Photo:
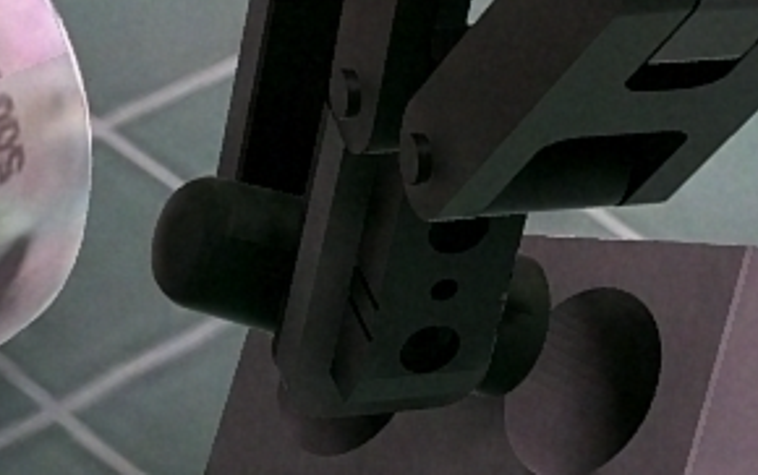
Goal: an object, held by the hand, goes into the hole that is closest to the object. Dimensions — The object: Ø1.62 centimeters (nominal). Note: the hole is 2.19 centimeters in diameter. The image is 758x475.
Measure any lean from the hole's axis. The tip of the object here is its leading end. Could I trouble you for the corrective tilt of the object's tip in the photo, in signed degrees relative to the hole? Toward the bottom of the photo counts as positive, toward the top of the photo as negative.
+10°
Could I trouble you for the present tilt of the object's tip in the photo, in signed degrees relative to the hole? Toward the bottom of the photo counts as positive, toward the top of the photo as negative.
-10°
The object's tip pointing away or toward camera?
toward
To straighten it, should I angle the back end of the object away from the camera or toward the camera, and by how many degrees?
Toward the camera, 6 degrees
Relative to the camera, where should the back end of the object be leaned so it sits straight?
Toward the camera
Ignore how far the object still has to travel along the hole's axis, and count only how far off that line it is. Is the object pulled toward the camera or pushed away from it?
pushed
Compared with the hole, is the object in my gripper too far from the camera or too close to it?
It's too far from the camera.
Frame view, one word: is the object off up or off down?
up
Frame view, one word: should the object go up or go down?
down
